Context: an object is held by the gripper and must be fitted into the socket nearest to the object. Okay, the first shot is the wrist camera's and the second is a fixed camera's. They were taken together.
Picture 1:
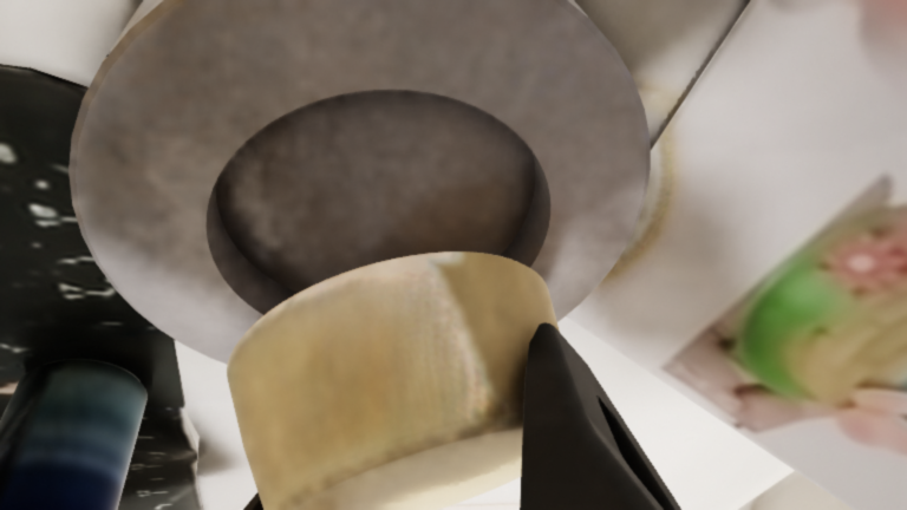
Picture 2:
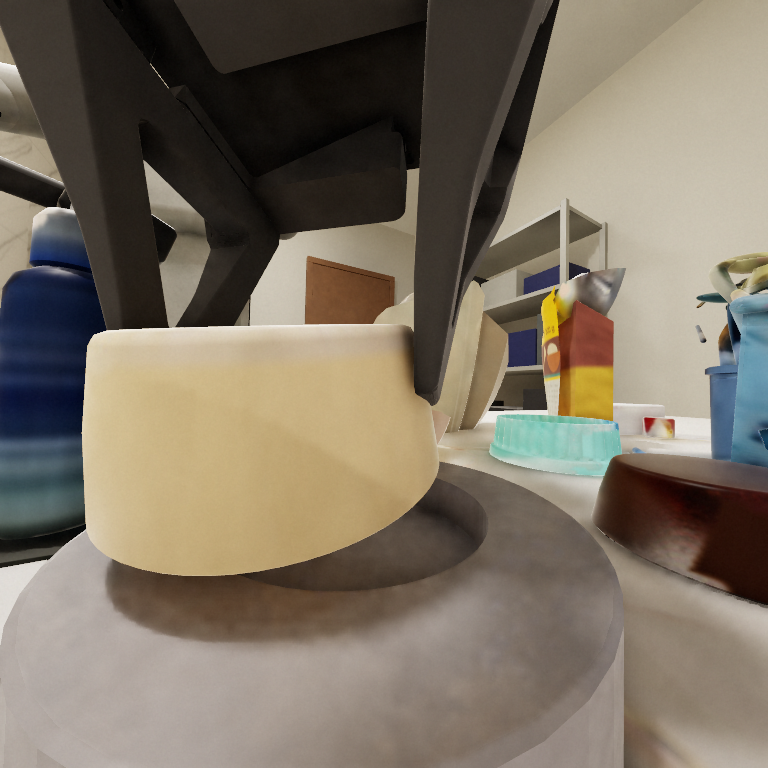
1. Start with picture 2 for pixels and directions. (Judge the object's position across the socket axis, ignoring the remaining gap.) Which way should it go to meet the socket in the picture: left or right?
Right
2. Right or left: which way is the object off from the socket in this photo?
It's off to the left.
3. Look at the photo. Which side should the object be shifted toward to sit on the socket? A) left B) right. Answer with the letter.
B
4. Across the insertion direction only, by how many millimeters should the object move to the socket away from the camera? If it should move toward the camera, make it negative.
+7.9 mm
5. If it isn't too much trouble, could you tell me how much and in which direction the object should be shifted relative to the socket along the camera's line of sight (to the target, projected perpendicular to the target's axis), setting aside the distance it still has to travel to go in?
7.9 mm away from the camera
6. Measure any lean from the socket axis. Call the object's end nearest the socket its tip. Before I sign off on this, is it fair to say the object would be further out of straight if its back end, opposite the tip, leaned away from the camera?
No
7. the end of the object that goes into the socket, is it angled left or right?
right
